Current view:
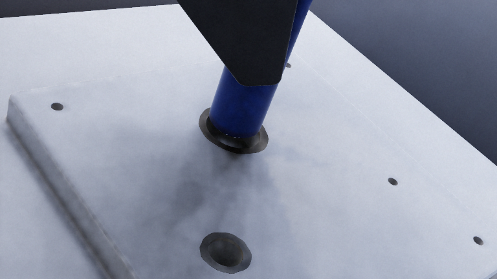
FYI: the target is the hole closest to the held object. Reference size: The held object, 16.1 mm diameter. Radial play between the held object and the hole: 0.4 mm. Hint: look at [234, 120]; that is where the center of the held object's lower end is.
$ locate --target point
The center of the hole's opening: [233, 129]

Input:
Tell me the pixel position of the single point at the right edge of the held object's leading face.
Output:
[259, 130]

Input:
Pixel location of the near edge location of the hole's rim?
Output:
[227, 145]

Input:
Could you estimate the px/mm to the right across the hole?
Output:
3.3

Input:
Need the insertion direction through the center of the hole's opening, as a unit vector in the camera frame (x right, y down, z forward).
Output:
[-0.31, 0.74, 0.59]

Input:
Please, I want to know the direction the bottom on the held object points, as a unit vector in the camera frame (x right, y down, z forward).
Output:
[-0.28, 0.71, 0.64]

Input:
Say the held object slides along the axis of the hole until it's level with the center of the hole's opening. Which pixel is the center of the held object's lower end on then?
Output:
[231, 128]

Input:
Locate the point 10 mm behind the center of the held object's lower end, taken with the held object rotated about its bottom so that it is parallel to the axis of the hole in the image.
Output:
[245, 94]
